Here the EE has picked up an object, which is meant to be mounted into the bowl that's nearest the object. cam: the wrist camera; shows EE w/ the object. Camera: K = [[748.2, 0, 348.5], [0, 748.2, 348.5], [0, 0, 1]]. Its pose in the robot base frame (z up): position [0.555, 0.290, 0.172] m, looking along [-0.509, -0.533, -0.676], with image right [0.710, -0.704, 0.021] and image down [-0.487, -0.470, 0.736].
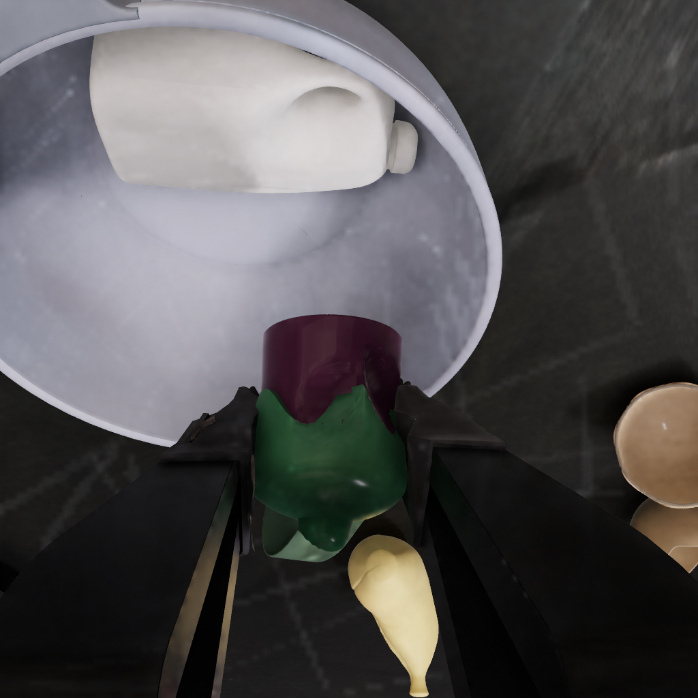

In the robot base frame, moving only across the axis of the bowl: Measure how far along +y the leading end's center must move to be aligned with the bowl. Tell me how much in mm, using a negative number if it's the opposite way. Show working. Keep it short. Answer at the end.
Move right ≈ -24.0 mm, along [0.62, -0.79, 0.00]
Move farther from the camera ≈ 6.5 mm, along [-0.79, -0.62, 0.00]
y: -24.0 × -0.79 + 6.5 × -0.62 = 14.9 mm
Answer: +14.9
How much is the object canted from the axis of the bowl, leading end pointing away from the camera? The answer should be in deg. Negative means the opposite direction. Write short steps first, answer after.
If it were straight, the object would be seen about 47° from end-on
It's seen about 70° from end-on
Its back end leans 70 - 47 = 23° farther from the camera, so its leading end points closer to the camera
Answer: -23
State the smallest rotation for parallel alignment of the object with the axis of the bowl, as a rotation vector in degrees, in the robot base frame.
[-15, 18, 0]
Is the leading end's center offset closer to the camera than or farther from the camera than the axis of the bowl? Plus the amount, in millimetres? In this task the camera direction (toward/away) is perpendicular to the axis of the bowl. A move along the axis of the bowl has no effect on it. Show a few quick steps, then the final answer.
Leading end at [332, 337], bowl at [217, 293]
Gap along the axis ≈ 16.8 mm
Pushed straight in, it lands at [332, 279]
Its miss has a component of 22.4 px closer to the camera
Scale that way ≈ 3.46 px/mm
Offset = 22.4 / 3.46 = 6.5 mm
Answer: Closer, 6.5 mm
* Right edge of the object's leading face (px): [401, 341]
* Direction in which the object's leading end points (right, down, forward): [0.02, -0.94, 0.33]
